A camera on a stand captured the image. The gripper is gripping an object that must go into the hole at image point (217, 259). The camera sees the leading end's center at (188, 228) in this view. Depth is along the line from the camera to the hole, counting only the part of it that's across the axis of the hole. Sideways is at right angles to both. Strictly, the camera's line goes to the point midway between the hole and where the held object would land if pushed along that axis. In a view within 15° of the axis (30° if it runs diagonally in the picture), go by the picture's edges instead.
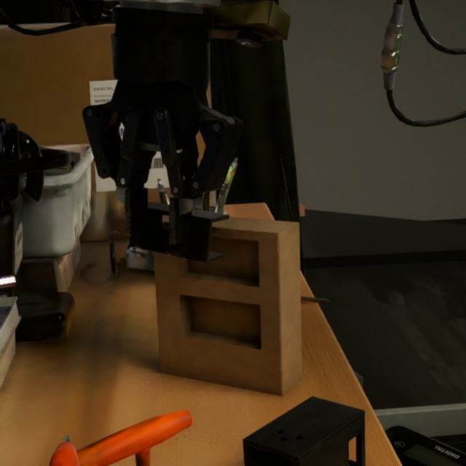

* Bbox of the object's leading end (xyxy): [149, 200, 229, 258]

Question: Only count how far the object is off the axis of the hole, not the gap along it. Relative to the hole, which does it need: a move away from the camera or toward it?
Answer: toward

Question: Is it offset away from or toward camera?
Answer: Away

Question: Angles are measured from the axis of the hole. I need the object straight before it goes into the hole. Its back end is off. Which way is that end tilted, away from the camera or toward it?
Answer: Toward the camera.

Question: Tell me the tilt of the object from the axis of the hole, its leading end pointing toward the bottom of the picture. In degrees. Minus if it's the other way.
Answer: 6

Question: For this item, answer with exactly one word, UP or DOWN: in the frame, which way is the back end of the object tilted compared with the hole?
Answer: UP
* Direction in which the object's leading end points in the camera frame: [0.48, -0.10, 0.87]
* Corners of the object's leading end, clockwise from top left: (153, 200), (229, 214), (225, 258), (149, 242)
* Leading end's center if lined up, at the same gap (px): (214, 260)
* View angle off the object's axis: 32°

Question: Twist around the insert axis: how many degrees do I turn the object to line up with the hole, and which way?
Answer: 5°, counterclockwise

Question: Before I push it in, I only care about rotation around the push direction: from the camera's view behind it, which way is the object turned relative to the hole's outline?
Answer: Clockwise
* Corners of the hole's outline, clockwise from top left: (176, 232), (258, 240), (259, 287), (178, 276)

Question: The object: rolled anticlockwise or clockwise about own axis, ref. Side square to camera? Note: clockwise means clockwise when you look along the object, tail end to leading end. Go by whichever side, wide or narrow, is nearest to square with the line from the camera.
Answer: Clockwise
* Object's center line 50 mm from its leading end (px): (155, 234)
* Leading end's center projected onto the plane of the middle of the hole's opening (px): (191, 227)
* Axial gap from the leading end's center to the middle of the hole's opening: 4.5 mm
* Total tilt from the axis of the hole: 7°
